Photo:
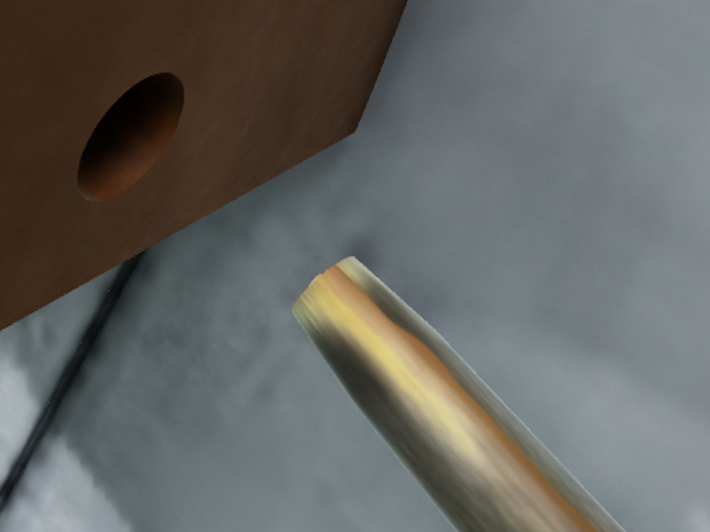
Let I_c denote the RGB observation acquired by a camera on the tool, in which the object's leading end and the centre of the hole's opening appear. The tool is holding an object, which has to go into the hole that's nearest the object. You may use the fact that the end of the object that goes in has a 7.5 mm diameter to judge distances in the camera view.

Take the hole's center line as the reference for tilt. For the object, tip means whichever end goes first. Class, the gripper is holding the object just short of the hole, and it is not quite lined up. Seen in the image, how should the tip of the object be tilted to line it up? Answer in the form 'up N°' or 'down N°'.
down 13°
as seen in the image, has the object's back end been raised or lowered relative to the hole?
it's been lowered.
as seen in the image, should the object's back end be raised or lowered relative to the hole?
it should be raised.
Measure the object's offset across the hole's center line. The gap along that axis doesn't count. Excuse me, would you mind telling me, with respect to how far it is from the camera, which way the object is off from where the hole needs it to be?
Too far from the camera
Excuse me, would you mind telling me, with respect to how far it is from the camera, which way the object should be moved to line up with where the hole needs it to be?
Nearer the camera
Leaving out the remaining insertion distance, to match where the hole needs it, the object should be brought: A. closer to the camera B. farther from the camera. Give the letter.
A
